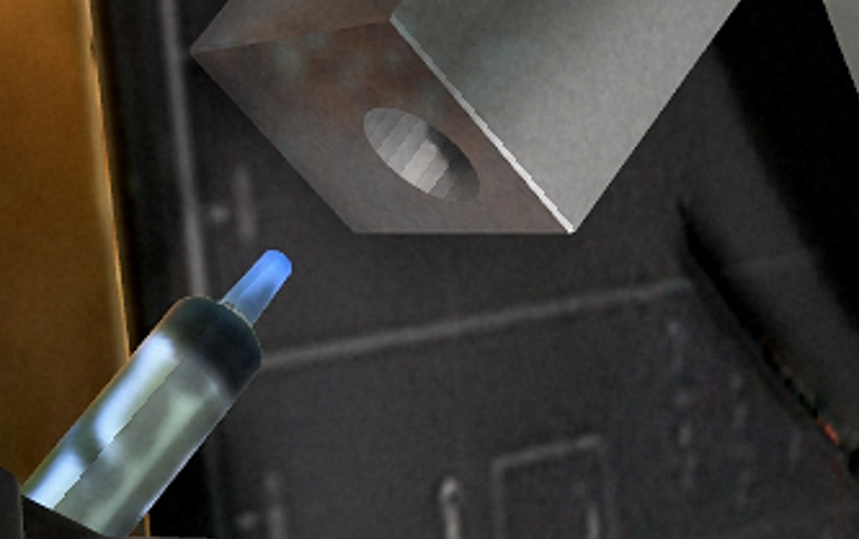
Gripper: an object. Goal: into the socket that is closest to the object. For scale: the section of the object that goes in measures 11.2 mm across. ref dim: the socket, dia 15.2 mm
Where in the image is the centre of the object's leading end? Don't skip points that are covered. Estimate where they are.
(280, 260)

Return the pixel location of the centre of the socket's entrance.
(420, 155)

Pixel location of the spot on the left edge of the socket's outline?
(365, 114)

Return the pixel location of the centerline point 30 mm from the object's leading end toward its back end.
(122, 453)

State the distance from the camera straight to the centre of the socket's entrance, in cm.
21.4 cm

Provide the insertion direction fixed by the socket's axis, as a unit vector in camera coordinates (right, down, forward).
[0.59, -0.77, 0.25]

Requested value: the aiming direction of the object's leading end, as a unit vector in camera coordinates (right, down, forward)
[0.57, -0.69, 0.46]

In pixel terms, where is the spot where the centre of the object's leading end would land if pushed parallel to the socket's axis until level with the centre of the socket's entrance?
(383, 124)

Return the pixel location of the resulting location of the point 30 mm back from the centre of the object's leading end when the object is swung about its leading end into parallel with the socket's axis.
(116, 475)

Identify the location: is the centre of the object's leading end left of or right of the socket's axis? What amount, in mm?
left, 5.4 mm

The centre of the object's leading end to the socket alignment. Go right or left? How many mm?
right, 5.4 mm

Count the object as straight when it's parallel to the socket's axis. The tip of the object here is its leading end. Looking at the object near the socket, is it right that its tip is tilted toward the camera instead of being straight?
No

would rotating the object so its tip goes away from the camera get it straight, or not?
no
